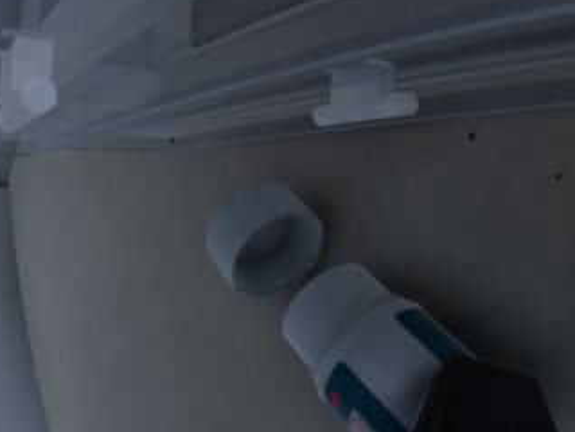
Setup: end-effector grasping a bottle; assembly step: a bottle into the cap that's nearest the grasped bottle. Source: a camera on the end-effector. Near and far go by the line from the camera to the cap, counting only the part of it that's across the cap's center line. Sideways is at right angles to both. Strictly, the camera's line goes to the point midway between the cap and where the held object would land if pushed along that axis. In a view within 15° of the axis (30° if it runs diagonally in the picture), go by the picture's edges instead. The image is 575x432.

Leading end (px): (326, 305)
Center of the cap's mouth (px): (279, 256)
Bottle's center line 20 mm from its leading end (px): (370, 351)
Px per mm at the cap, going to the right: 3.1
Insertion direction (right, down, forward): [-0.61, -0.50, 0.62]
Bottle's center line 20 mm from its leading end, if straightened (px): (370, 351)
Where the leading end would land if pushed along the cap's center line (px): (278, 253)
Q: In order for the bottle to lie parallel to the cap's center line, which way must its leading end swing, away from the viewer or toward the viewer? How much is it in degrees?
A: 1° toward
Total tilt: 1°
